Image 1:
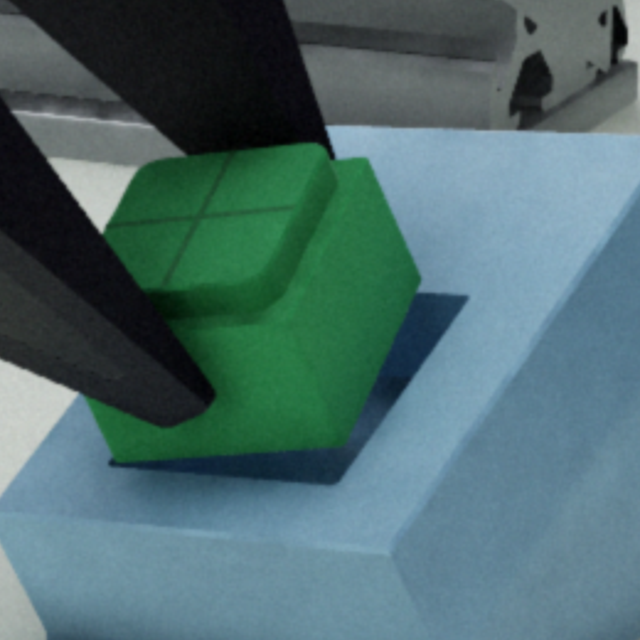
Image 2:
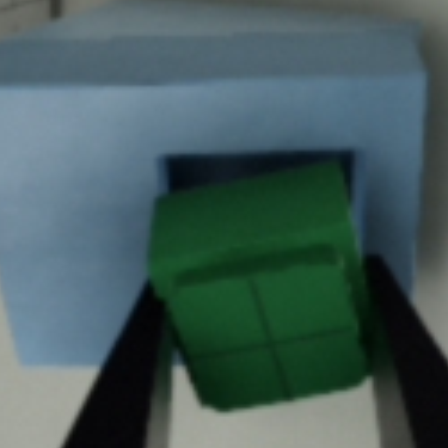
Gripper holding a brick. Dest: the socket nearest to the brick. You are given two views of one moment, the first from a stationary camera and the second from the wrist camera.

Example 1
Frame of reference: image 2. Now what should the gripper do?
Roll the brick 11 degrees clockwise, as seen from its back end. Move the brick 1.7 mm towards the camera. Then push it straight in.

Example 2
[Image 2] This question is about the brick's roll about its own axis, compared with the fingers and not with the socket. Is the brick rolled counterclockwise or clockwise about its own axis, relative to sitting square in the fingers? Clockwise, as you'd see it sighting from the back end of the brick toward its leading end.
counterclockwise
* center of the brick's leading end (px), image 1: (269, 369)
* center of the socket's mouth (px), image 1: (288, 380)
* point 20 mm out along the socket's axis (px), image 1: (228, 254)
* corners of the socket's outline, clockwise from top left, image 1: (243, 282), (471, 295), (336, 486), (105, 466)
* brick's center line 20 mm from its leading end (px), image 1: (210, 243)
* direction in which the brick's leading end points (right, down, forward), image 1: [0.38, 0.76, 0.52]
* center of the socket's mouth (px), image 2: (263, 238)
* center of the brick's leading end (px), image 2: (266, 253)
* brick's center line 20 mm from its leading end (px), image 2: (270, 327)
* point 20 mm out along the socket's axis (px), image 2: (267, 311)
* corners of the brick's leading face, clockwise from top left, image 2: (153, 196), (338, 157), (370, 303), (203, 336)
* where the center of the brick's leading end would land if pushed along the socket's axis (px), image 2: (266, 246)
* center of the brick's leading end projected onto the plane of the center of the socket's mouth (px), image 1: (275, 382)
